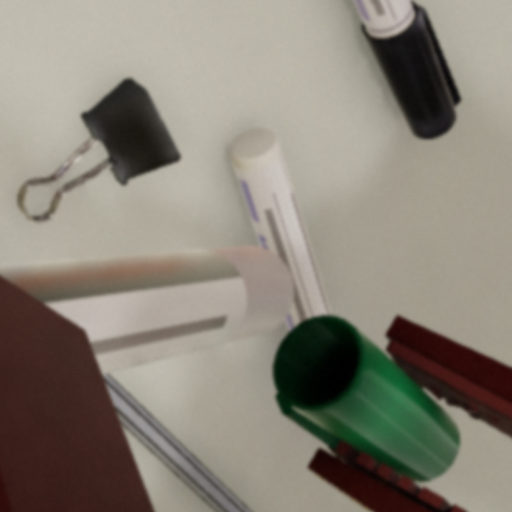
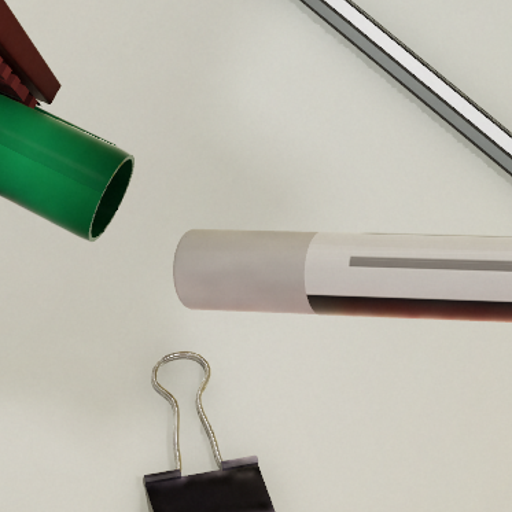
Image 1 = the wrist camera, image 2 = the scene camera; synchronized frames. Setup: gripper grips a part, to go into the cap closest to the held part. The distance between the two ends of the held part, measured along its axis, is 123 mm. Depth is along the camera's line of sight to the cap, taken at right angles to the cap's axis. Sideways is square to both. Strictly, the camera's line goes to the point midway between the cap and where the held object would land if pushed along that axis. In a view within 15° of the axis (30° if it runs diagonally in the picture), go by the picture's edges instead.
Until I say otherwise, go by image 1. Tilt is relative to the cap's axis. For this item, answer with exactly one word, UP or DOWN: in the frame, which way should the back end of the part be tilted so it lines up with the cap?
UP
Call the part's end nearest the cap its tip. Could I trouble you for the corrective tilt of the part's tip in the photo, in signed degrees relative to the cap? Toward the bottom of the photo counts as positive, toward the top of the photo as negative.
+13°
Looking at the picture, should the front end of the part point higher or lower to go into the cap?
lower
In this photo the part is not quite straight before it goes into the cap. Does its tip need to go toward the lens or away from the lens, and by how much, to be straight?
Toward the lens, 25°
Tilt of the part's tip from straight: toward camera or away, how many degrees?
Away, 25°
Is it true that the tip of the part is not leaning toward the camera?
Yes
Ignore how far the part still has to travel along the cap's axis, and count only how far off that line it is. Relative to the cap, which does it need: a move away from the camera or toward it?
toward
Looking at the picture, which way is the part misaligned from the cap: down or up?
Up
